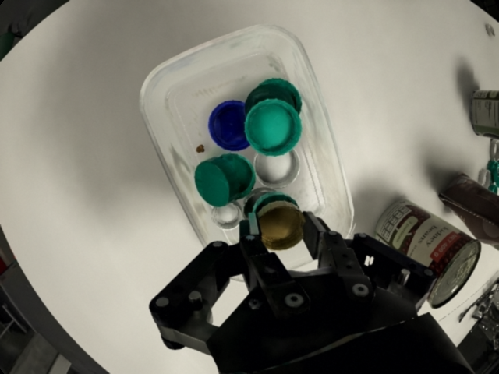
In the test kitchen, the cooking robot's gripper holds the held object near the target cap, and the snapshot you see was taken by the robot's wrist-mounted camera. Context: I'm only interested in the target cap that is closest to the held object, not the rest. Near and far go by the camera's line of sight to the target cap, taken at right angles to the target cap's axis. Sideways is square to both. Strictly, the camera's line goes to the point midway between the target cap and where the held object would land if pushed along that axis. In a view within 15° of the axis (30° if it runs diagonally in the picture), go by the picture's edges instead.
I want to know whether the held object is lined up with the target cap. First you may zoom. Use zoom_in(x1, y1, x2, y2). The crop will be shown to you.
zoom_in(230, 160, 330, 260)
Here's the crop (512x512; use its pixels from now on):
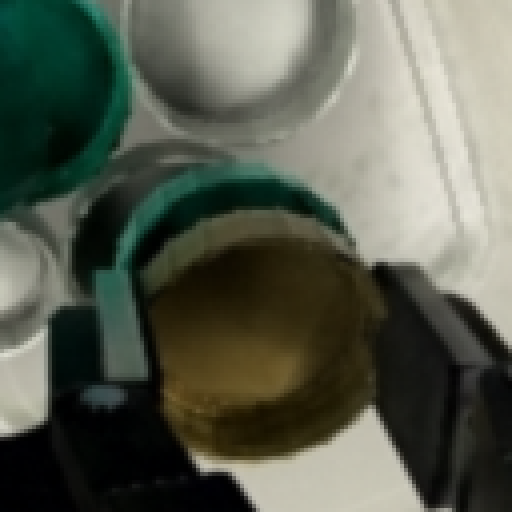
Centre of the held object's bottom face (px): (250,319)
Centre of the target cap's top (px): (241,296)
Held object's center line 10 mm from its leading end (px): (261,354)
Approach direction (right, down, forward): [-0.05, -0.29, 0.96]
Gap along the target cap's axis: 8.3 mm
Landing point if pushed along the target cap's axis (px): (241,297)
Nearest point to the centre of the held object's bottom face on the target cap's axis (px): (250,318)
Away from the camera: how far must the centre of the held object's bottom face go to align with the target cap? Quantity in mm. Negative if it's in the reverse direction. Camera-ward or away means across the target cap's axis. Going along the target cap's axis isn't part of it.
-0.1
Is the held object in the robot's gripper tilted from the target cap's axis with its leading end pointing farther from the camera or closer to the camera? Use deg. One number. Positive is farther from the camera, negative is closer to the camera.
-4
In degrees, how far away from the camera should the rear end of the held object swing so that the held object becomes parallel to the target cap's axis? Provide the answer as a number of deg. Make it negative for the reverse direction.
-4
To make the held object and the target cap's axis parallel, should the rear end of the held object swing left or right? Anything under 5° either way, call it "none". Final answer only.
none
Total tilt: 5°
